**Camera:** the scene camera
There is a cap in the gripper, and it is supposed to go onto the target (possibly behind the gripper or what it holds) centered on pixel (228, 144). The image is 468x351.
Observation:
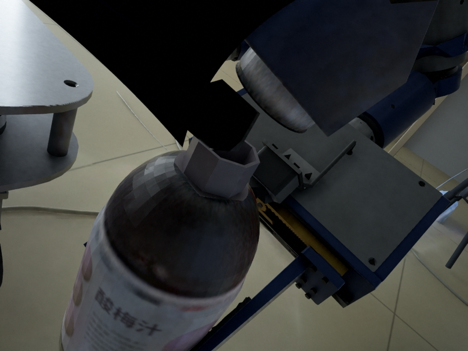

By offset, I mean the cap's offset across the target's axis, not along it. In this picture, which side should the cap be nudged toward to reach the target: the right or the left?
It should be nudged toward the left.

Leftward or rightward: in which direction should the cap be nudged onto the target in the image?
Leftward

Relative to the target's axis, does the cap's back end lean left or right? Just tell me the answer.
Right

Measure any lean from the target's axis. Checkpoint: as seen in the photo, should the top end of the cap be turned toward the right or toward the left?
left

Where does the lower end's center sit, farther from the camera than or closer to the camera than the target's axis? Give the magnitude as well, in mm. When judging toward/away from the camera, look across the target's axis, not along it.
Closer, 1 mm

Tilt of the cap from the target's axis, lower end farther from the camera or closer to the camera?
Farther
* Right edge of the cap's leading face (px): (307, 128)
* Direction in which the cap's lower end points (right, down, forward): [-0.62, 0.58, 0.54]
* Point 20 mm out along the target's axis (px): (254, 97)
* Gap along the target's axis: 24 mm
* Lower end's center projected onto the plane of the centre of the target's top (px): (240, 152)
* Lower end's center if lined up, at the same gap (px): (259, 87)
